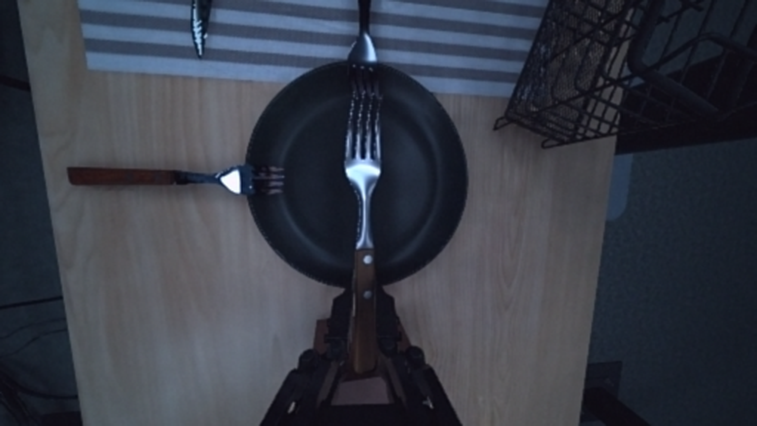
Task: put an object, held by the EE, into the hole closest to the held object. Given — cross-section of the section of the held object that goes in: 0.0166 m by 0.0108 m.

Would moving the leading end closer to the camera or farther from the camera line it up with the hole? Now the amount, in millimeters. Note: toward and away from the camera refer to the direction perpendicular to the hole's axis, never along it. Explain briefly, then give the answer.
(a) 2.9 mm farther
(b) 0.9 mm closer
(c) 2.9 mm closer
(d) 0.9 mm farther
Leading end at (364, 367), hole at (365, 365)
Gap along the axis ≈ 1.2 mm
Pushed straight in, it lands at (364, 368)
Its miss has a component of 2.9 px closer to the camera
Scale that way ≈ 1.0 px/mm
Offset = 2.9 / 1.0 = 2.9 mm
=> a
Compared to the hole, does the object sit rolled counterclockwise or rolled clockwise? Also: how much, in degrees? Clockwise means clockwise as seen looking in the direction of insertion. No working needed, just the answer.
Counterclockwise, 6°
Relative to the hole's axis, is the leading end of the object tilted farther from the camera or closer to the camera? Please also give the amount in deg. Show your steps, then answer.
If it were straight, the object would be seen about 48° from end-on
It's seen about 48° from end-on
Its tail end leans 48 - 48 = 0°
=> 0°
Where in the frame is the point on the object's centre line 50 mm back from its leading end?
(364, 308)
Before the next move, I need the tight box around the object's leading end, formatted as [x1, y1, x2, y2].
[353, 360, 374, 373]
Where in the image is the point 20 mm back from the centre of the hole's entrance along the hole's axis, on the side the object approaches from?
(366, 342)
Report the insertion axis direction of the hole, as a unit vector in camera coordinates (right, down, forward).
[-0.01, 0.99, 0.11]
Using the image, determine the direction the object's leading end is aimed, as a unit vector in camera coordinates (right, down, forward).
[-0.01, 0.99, 0.12]
